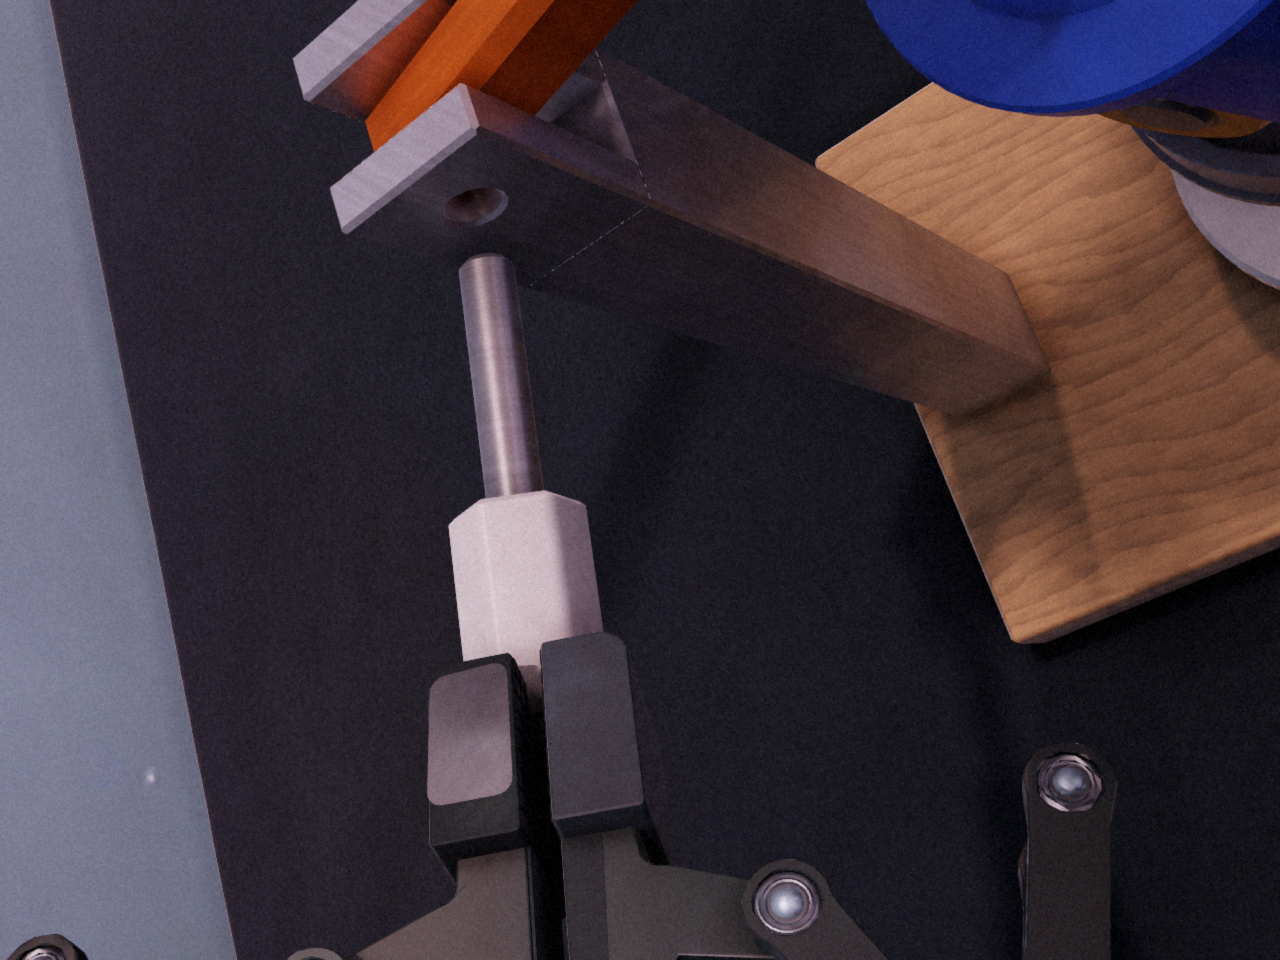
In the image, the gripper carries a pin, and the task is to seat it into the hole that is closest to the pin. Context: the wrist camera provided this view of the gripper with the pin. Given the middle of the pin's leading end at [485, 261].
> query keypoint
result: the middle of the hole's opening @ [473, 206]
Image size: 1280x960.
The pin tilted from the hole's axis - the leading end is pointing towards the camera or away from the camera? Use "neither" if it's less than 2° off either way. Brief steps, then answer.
If it were straight, the pin would be seen about 63° from end-on
It's seen about 64° from end-on
Its back end leans 64 - 63 = 1° away from the camera, so its leading end points towards the camera
=> neither
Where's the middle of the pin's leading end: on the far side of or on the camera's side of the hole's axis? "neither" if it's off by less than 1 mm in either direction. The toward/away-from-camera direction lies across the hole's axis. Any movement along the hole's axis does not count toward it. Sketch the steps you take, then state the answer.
Leading end at [485, 261], hole at [473, 206]
Gap along the axis ≈ 3.6 mm
Pushed straight in, it lands at [476, 233]
Its miss has a component of 26.1 px away from the camera
Scale that way ≈ 4.67 px/mm
Offset = 26.1 / 4.67 = 5.6 mm
=> far side
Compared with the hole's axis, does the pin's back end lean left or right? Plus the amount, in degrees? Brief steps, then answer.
Leading end at [485, 261]
50 mm back along its center line: [543, 724]
If it were straight, that would be at [624, 704]
The difference has a component of 83.7 px left
At about 10.31 px/mm, that's 83.7 / 10.31 = 8.1 mm
Its back end leans asin(8.1 / 50) = 9° that way, so its leading end points right
=> left, 9°
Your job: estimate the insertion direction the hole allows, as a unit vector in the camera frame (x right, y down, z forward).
[-0.30, -0.91, 0.30]
